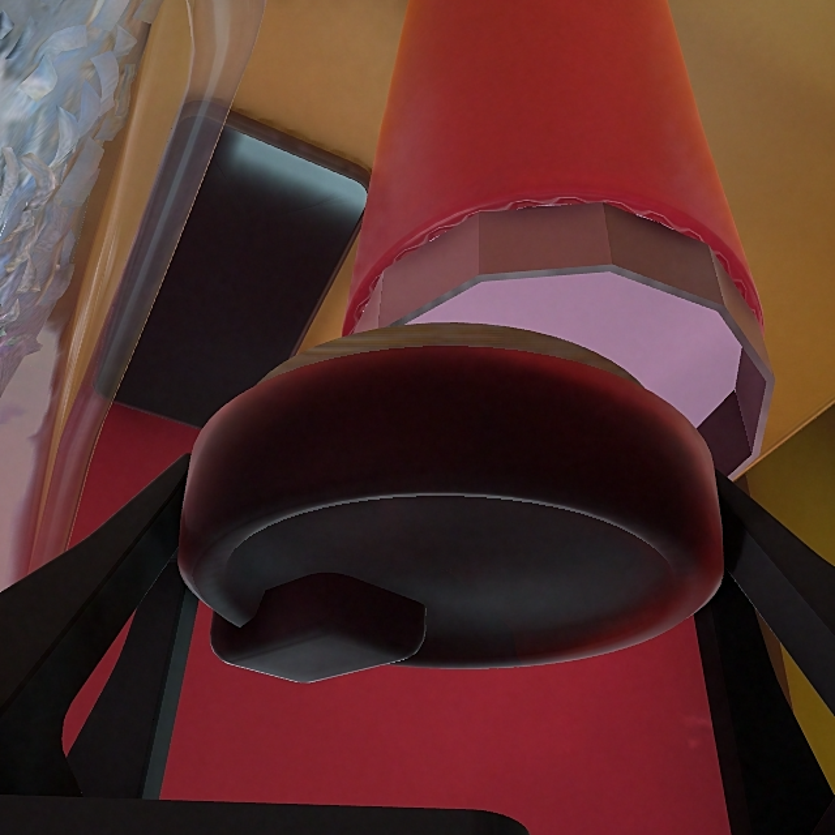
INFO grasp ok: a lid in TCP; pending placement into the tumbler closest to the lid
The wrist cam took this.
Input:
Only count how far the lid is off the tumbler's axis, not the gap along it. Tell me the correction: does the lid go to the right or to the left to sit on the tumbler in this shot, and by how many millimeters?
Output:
To the right, 18 millimeters
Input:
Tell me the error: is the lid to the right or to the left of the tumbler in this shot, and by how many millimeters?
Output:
To the left, 18 millimeters
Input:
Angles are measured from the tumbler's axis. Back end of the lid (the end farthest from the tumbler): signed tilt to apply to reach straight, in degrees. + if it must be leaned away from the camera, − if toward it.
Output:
-11°
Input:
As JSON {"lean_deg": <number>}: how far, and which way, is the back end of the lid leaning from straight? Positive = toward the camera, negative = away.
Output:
{"lean_deg": -11}
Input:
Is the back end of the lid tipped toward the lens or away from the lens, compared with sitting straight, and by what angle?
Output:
Away from the lens, 11°
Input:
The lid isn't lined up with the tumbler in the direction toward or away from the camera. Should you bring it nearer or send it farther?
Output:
Farther
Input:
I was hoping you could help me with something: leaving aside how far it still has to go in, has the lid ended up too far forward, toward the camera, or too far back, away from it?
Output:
forward
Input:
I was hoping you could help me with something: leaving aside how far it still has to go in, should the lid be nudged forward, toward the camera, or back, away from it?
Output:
back
